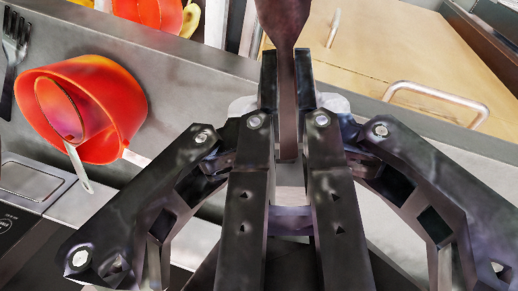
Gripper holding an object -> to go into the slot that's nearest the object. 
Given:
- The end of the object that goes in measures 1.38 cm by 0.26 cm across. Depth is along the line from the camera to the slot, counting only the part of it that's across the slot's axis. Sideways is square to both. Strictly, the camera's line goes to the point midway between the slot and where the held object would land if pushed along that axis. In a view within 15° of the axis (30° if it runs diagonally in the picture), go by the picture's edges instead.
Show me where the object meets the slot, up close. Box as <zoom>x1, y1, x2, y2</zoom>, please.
<zoom>240, 100, 340, 200</zoom>
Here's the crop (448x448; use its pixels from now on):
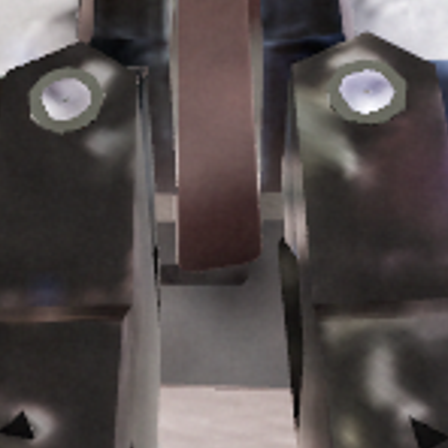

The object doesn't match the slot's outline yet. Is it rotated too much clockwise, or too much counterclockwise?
It's rotated too much counterclockwise.
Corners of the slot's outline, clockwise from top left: (159, 263), (248, 263), (246, 285), (156, 284)
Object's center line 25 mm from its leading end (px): (216, 179)
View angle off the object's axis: 29°
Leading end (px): (219, 263)
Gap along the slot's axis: 3 mm
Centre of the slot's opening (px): (202, 274)
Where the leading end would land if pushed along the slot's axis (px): (222, 270)

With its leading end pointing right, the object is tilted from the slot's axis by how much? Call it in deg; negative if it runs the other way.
-11

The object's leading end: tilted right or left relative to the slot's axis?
Left
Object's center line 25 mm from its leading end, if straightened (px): (181, 185)
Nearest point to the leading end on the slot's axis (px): (198, 266)
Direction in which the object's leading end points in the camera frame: [0.11, 0.53, 0.84]
